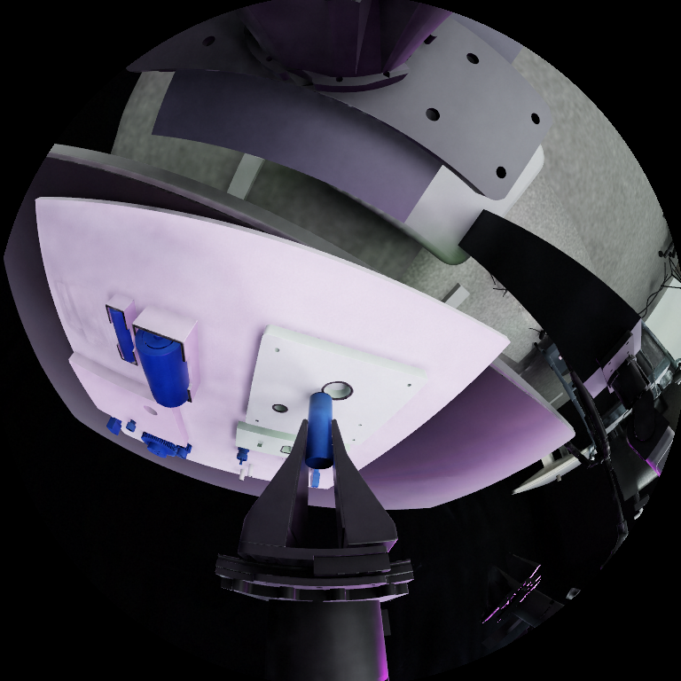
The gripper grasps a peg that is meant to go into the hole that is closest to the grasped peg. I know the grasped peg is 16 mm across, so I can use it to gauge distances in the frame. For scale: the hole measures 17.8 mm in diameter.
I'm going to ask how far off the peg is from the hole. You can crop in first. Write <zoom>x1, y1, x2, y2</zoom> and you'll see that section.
<zoom>260, 340, 400, 480</zoom>
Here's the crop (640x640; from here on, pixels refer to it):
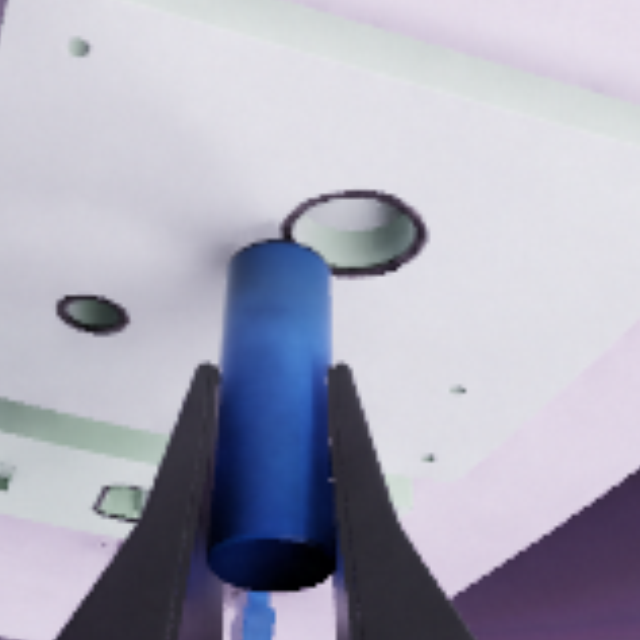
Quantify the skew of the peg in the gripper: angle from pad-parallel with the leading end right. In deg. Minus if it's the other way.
0.0
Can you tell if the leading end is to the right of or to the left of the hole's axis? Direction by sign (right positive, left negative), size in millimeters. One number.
-11
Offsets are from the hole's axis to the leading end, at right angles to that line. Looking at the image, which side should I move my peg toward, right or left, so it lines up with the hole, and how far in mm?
Right, 11 mm
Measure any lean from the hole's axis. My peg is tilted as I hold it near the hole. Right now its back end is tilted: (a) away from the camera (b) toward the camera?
b
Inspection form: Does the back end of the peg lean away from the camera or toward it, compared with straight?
The back end leans 8.2° toward the camera.
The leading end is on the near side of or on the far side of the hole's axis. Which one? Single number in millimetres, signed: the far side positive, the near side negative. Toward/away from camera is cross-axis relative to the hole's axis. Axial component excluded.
+7
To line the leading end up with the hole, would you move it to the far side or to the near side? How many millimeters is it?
7 mm to the near side
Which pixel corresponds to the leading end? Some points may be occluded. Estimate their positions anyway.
(278, 273)
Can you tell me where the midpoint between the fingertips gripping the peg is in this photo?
(280, 392)
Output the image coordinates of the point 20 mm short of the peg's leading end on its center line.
(275, 377)
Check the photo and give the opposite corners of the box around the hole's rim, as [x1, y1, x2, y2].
[293, 198, 414, 270]
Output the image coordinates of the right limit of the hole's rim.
(415, 236)
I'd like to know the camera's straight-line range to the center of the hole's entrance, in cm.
16.3 cm
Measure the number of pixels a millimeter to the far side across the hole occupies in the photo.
4.0
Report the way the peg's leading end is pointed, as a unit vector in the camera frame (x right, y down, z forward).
[-0.04, -0.55, 0.84]
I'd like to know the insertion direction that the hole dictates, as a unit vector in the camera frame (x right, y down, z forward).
[-0.02, -0.66, 0.75]
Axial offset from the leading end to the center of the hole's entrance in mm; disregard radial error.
2 mm
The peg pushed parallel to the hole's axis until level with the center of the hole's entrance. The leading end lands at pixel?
(278, 260)
